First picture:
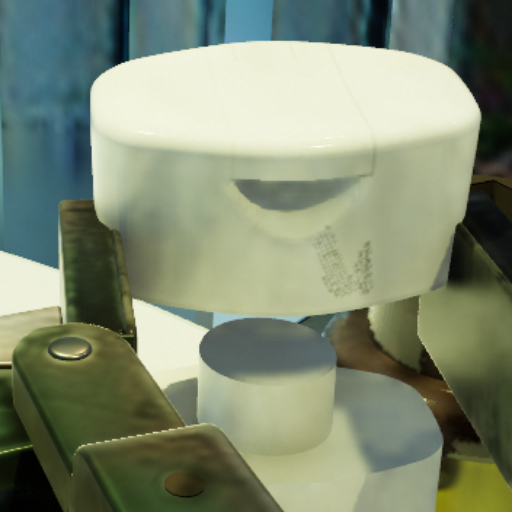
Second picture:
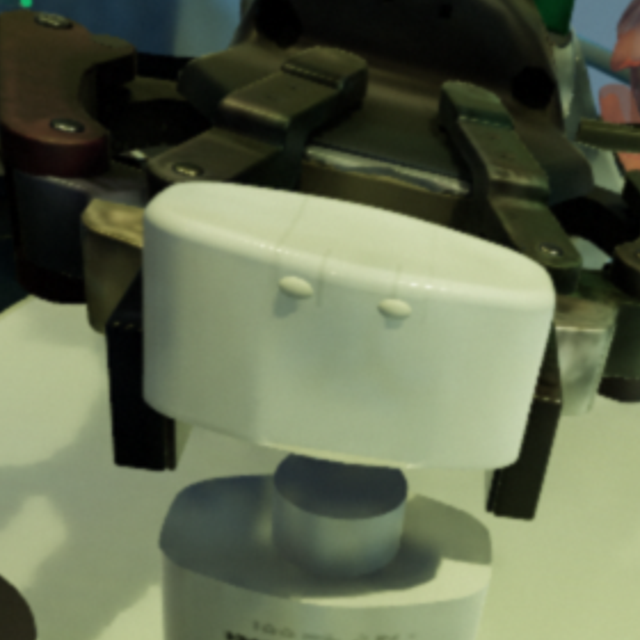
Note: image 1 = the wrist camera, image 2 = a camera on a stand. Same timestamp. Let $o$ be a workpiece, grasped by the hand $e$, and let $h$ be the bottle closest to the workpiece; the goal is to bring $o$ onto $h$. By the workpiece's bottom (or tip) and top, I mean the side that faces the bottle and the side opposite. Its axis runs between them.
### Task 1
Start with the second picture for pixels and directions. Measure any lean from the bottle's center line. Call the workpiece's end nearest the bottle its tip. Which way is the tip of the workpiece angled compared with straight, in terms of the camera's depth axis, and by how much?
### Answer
Toward the camera, 8°
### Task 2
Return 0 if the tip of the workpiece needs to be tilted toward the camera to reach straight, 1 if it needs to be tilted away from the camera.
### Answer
1
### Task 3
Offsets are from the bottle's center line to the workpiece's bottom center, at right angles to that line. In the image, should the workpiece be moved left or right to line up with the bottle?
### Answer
Right
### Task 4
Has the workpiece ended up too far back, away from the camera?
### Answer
No
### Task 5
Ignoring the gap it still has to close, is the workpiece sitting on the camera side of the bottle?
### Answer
Yes
